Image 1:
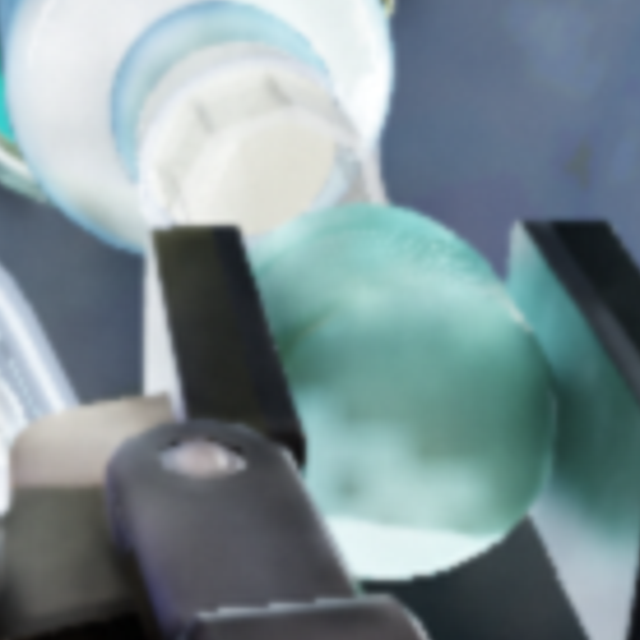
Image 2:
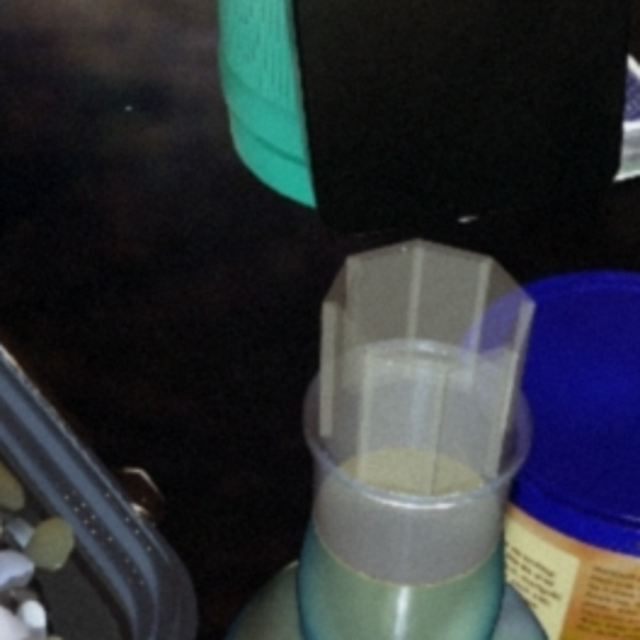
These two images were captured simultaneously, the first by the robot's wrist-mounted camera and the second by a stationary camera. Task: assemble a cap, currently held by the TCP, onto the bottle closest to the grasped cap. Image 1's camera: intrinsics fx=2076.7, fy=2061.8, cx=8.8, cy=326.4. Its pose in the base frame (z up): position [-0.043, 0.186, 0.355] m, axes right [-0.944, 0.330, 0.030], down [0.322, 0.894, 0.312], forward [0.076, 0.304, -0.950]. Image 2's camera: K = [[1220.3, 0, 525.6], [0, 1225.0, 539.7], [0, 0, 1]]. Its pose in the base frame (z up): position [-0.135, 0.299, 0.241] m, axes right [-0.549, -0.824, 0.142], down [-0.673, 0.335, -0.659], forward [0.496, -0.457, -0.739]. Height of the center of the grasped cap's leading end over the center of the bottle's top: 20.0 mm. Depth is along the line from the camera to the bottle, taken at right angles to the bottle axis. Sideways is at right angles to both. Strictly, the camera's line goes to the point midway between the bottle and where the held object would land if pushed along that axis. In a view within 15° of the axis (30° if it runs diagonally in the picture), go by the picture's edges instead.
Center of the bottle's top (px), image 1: [281, 214]
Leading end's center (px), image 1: [353, 341]
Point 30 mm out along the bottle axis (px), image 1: [339, 310]
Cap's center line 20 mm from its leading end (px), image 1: [399, 434]
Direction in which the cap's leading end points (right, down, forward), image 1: [-0.02, -0.35, 0.94]
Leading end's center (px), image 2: [388, 133]
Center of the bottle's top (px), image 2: [430, 302]
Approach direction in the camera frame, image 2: [-0.14, 0.66, 0.74]
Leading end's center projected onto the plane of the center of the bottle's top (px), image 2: [375, 327]
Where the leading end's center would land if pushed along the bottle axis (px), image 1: [313, 274]
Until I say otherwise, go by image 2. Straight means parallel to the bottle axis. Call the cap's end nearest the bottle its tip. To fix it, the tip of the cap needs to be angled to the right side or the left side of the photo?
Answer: It needs to be angled to the left side.
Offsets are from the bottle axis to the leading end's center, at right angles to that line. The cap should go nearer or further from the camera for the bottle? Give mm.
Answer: Further, 4.6 mm.
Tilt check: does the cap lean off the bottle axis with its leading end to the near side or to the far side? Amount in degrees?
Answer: 0°
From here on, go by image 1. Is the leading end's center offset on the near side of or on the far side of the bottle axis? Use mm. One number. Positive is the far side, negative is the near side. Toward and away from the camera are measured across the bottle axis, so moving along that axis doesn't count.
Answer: 6.8
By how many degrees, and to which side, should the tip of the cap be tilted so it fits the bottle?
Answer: 2° to the left
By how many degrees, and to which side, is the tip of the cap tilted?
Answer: 2° to the right
